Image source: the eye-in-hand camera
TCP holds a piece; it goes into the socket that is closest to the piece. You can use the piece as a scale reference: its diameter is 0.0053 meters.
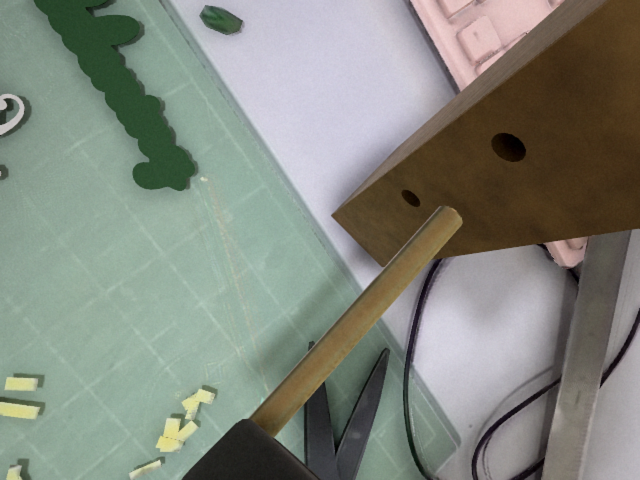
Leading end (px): (452, 213)
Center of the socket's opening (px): (508, 147)
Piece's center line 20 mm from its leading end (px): (383, 290)
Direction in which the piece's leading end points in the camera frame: [0.68, -0.71, 0.16]
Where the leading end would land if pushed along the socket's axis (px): (500, 158)
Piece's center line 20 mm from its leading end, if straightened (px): (385, 290)
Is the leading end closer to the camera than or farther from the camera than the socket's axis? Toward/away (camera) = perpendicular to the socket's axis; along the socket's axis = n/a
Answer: Farther
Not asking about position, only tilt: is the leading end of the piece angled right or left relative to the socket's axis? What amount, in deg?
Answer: 1° right
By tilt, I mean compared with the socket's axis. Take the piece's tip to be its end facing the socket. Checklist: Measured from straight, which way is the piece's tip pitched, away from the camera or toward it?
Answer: The tip is pitched 4° toward the camera.
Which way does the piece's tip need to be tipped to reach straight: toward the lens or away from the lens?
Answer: Away from the lens, by 4°.
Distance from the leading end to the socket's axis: 4 mm
